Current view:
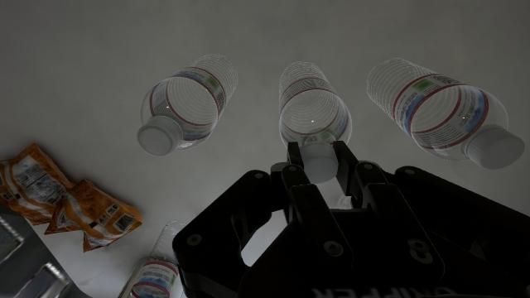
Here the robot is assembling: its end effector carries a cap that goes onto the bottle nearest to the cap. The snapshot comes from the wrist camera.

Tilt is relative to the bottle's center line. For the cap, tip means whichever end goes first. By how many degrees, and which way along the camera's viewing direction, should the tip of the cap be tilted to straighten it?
10° away from the camera
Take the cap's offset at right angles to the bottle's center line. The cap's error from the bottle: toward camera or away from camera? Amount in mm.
Toward camera, 2.8 mm.
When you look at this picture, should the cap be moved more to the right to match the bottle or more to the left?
right
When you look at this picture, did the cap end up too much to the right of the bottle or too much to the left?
left
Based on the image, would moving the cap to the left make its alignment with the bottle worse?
Yes
